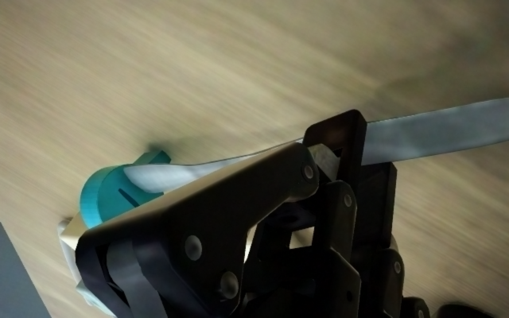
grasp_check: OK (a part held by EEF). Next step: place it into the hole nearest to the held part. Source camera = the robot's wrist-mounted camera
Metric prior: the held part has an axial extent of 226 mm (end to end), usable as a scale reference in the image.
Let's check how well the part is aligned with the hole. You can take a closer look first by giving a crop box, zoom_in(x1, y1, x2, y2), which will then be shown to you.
zoom_in(100, 120, 230, 250)
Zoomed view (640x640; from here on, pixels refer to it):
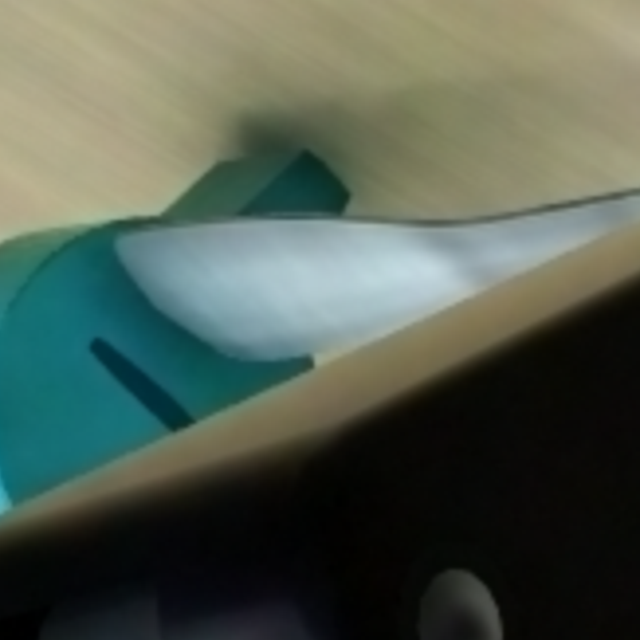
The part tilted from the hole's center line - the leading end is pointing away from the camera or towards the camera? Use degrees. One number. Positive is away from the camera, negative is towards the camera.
-1
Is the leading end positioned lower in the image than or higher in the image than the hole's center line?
Higher
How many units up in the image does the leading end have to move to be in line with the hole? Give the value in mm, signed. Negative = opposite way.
-12
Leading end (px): (157, 300)
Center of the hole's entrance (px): (161, 404)
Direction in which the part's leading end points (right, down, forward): [-0.71, 0.12, 0.70]
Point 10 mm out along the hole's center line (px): (206, 403)
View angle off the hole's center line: 30°
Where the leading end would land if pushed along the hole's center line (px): (148, 301)
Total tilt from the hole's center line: 3°
